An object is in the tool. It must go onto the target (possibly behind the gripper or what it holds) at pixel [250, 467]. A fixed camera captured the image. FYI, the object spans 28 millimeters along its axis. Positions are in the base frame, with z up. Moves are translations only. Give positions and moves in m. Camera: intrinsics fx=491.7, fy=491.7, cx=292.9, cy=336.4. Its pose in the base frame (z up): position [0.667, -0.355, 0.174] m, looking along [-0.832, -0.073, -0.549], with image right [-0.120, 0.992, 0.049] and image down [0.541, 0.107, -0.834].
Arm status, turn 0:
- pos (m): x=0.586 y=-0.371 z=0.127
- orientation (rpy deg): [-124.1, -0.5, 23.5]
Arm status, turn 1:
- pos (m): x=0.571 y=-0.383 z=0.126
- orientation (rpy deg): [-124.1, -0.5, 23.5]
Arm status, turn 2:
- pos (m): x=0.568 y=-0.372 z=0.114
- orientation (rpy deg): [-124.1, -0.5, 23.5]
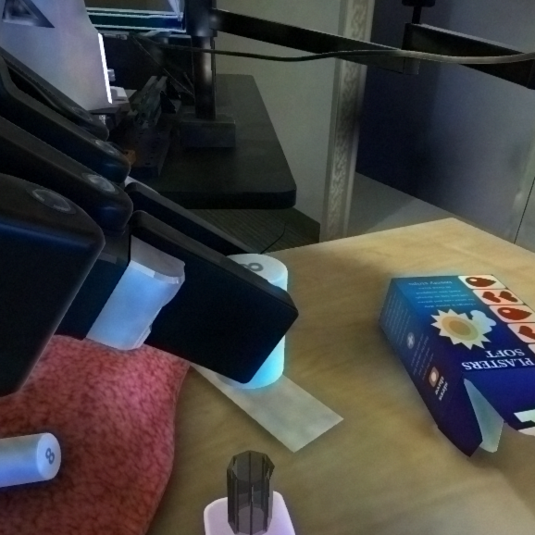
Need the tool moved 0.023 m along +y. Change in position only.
x=0.000 y=0.023 z=0.000
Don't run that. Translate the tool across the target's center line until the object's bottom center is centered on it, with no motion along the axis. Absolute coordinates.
x=0.571 y=-0.371 z=0.114
